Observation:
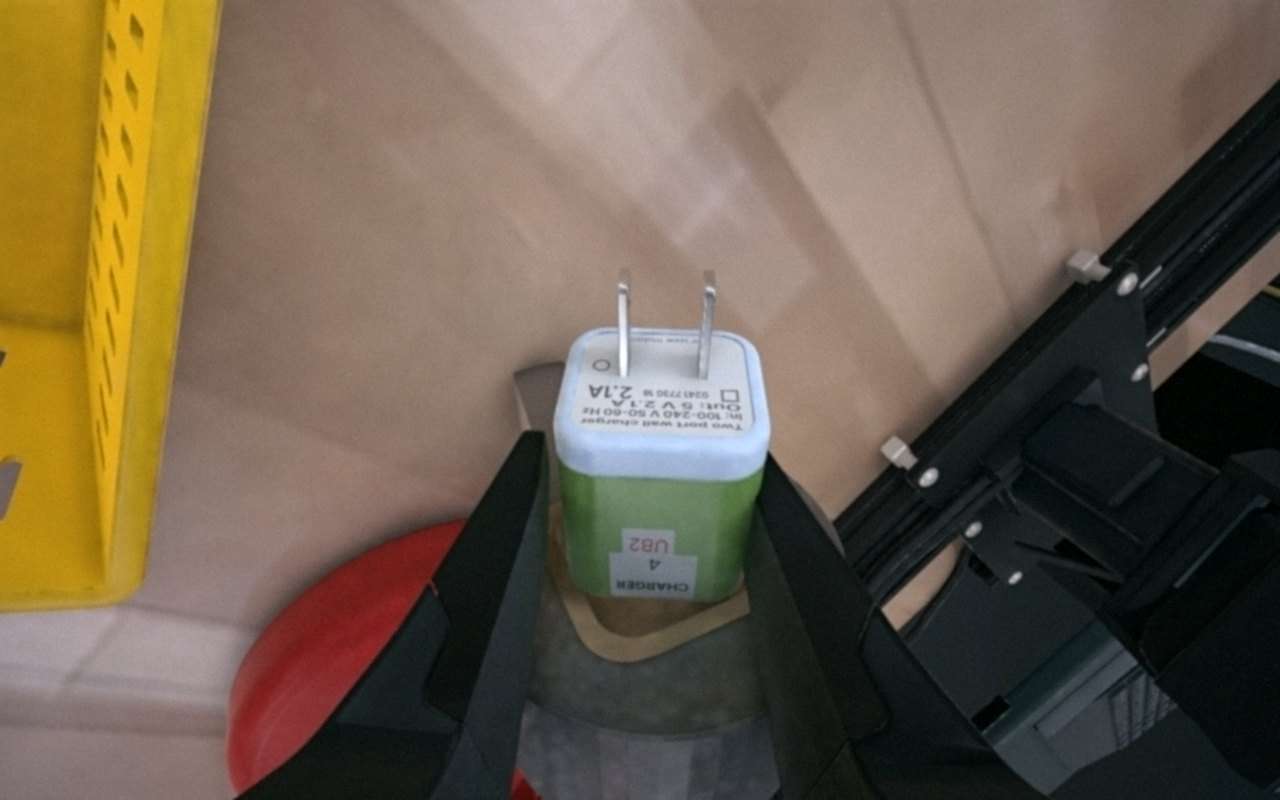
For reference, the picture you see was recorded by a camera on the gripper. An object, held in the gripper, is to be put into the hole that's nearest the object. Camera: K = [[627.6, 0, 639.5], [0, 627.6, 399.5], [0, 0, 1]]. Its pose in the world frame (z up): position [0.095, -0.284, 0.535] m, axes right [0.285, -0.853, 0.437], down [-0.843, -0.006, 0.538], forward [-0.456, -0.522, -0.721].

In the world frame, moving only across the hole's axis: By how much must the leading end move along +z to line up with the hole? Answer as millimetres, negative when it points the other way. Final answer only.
-0.1
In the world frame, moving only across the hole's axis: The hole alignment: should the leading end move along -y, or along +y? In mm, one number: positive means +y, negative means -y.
0.1
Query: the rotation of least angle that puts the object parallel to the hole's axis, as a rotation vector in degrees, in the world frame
[-1, 2, -1]
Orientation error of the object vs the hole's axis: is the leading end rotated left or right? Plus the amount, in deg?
left, 0.5°
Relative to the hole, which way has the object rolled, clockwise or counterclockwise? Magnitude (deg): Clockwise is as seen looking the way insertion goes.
clockwise, 29.1°
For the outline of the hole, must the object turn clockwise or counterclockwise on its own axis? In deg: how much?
counterclockwise, 29.1°
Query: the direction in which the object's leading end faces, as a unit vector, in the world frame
[-0.94, -0.33, -0.04]
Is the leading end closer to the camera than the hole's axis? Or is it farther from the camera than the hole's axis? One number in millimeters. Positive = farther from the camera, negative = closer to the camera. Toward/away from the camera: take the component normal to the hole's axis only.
0.0
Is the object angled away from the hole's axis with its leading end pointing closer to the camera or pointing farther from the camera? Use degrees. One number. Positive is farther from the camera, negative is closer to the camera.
2.3
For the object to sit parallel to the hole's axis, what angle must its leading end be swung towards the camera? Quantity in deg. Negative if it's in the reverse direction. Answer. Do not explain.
2.3
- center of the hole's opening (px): [656, 546]
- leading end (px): [657, 535]
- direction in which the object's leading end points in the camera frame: [-0.01, 0.78, 0.63]
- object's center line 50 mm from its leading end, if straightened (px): [662, 314]
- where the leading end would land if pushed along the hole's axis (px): [656, 547]
